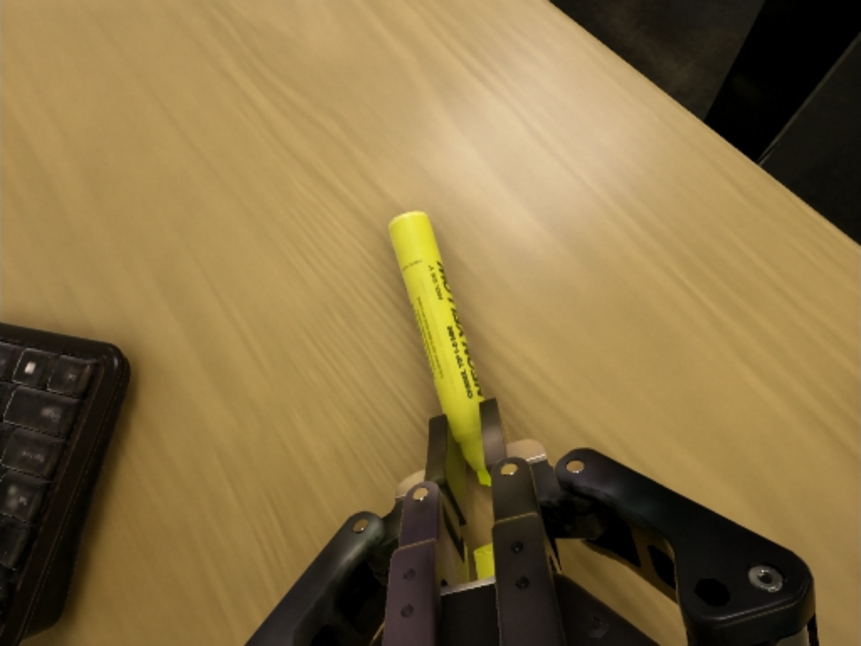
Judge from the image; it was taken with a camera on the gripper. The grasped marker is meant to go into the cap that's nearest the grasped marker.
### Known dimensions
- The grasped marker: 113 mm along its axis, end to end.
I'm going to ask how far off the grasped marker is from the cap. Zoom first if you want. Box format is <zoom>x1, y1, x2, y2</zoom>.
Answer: <zoom>380, 330, 610, 560</zoom>
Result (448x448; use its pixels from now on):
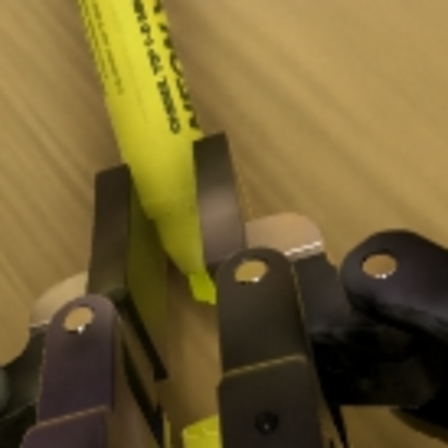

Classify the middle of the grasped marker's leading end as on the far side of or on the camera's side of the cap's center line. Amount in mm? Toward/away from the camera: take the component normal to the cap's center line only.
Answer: Hard to tell from this view: probably between 7.0 mm to the camera's side and 6.0 mm to the far side. A closer look or another angle would help.

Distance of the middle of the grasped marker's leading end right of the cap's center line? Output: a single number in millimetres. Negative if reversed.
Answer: +5.5

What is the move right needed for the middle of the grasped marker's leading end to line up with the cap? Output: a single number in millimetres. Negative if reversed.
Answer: -5.5
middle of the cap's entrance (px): (218, 423)
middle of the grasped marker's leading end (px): (215, 306)
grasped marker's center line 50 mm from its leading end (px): (141, 60)
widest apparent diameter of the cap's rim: 68 px
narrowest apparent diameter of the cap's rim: 15 px
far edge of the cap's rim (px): (217, 416)
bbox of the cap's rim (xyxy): [186, 412, 252, 435]
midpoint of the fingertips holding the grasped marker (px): (178, 194)
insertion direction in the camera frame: [0.26, 0.93, -0.26]
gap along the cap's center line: 20.5 mm
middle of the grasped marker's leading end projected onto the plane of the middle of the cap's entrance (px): (247, 417)
